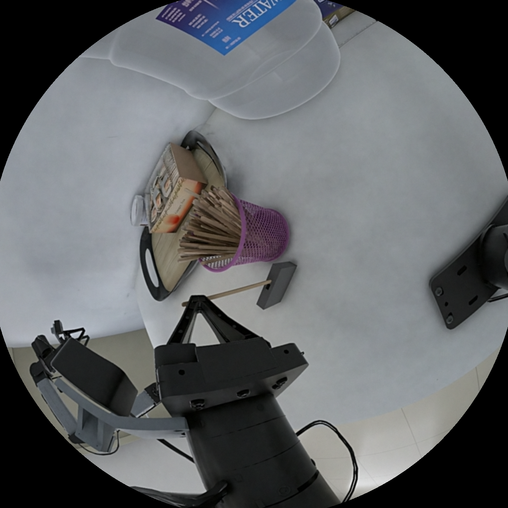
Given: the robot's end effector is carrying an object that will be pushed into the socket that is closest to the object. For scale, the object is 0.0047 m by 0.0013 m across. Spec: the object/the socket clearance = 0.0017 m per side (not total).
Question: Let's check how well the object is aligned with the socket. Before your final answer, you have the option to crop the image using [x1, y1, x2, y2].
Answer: [230, 230, 330, 330]
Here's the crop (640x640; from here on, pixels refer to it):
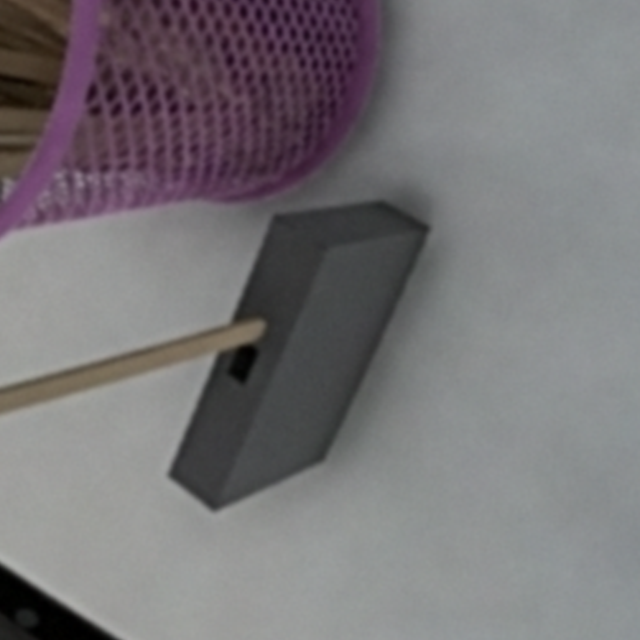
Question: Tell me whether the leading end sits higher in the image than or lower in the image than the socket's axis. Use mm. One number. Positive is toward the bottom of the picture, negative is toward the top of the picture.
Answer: -5.5
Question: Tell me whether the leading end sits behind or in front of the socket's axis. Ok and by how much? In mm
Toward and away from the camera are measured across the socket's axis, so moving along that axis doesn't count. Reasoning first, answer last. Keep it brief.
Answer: Leading end at (261, 326), socket at (242, 362)
Gap along the axis ≈ 1.8 mm
Pushed straight in, it lands at (266, 325)
Its miss has a component of 33.4 px toward the viewer
Scale that way ≈ 4.31 px/mm
Offset = 33.4 / 4.31 = 7.7 mm
=> In front, 7.7 mm
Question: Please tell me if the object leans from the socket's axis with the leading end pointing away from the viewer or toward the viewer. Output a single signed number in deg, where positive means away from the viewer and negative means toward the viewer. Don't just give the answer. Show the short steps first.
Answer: If it were straight, the object would be seen about 35° from end-on
It's seen about 47° from end-on
Its tail end leans 47 - 35 = 12° away from the viewer, so its leading end points toward the viewer
=> -12
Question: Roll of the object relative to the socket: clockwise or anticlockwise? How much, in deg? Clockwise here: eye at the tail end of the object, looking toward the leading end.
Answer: Can't tell exactly from this view: probably between 14 deg clockwise and 16 deg anticlockwise. A closer look or another angle would help.
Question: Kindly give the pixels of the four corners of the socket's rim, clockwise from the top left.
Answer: (241, 338), (259, 350), (244, 386), (226, 373)
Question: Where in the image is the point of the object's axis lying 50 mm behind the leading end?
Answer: (40, 390)
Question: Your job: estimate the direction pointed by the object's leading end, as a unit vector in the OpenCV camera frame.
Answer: [0.76, -0.11, 0.64]
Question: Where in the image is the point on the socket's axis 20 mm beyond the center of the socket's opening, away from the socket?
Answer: (179, 381)
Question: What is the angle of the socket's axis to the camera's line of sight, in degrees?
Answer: 36 deg
